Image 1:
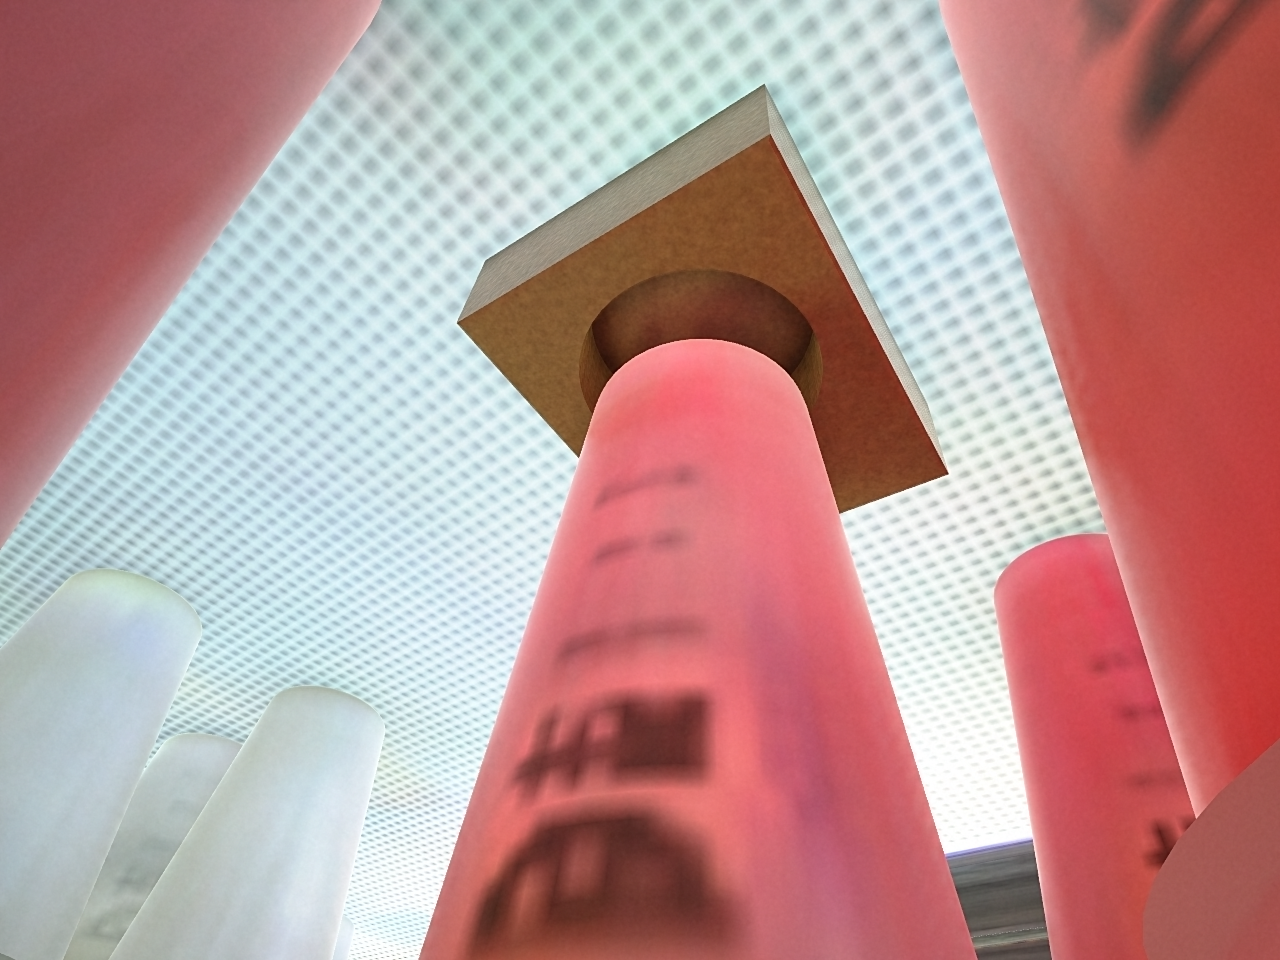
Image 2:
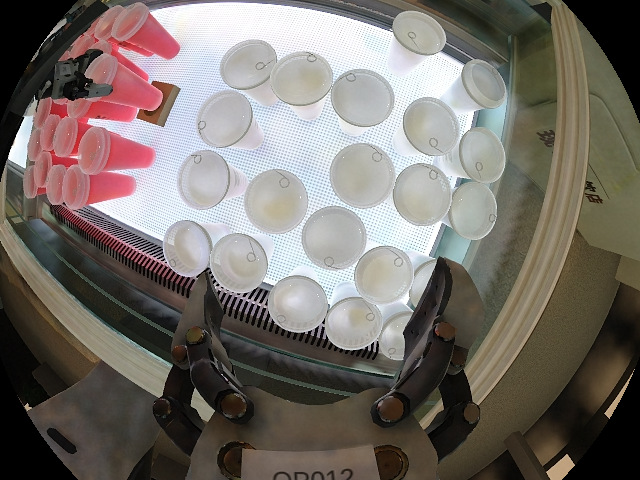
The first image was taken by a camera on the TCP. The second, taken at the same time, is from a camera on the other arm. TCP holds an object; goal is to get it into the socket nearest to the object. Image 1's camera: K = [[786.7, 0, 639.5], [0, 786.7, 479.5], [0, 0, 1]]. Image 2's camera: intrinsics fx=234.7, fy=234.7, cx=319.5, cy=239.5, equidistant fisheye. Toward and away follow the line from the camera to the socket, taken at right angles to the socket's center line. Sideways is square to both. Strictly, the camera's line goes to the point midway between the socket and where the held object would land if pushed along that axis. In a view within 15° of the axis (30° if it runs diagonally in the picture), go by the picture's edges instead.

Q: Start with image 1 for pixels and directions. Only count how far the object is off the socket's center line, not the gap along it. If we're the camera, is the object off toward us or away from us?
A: away from us
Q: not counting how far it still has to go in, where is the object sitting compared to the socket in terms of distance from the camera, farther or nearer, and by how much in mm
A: farther, 12.0 mm
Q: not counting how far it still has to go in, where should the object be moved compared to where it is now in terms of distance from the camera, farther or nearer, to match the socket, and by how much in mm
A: nearer, 12.0 mm
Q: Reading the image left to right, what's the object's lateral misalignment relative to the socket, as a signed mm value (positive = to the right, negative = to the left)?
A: +0.6 mm
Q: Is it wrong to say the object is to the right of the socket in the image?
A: No
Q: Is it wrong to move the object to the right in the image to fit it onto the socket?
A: Yes
